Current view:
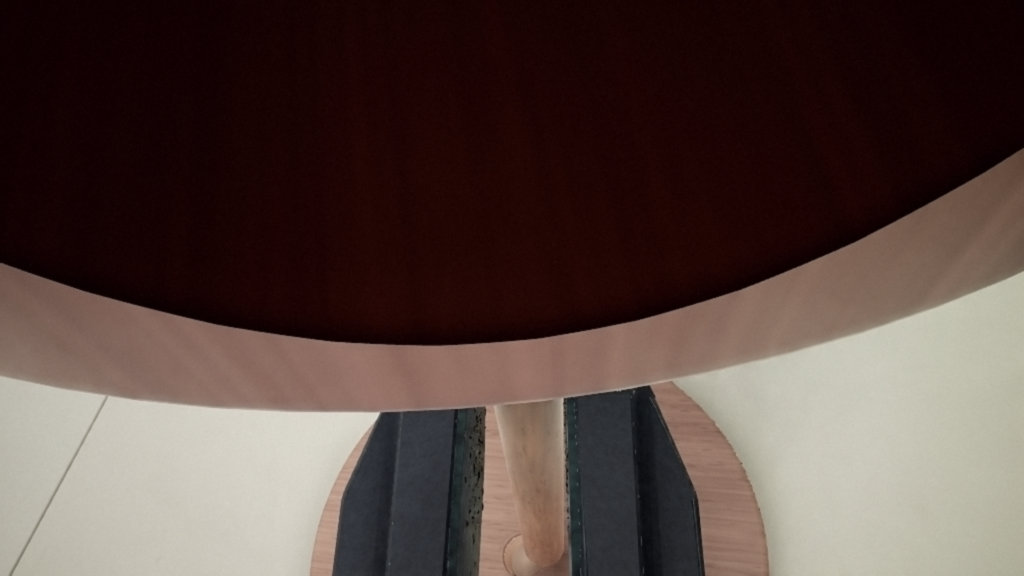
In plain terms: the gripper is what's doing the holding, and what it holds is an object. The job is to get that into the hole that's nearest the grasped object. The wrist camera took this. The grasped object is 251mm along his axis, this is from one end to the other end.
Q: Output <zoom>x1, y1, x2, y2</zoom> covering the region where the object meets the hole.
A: <zoom>490, 416, 650, 576</zoom>
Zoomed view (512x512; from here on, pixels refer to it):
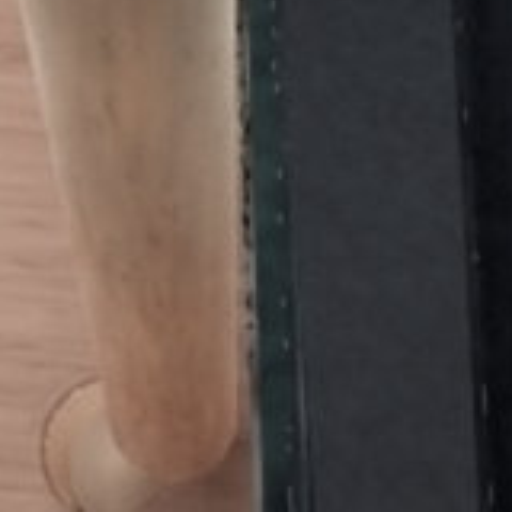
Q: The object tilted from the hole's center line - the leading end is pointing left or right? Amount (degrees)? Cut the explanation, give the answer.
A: 12° left
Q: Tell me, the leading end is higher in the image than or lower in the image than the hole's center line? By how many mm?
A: 1 mm higher
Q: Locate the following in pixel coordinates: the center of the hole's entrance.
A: (106, 445)
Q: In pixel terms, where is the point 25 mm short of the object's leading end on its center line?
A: (166, 358)
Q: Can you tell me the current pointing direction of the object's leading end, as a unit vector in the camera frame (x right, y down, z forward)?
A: [0.06, 0.47, 0.88]
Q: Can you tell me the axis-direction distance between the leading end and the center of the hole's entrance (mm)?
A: 6
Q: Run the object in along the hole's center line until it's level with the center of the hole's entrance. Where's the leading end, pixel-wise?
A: (186, 429)
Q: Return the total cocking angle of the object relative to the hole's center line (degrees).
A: 12
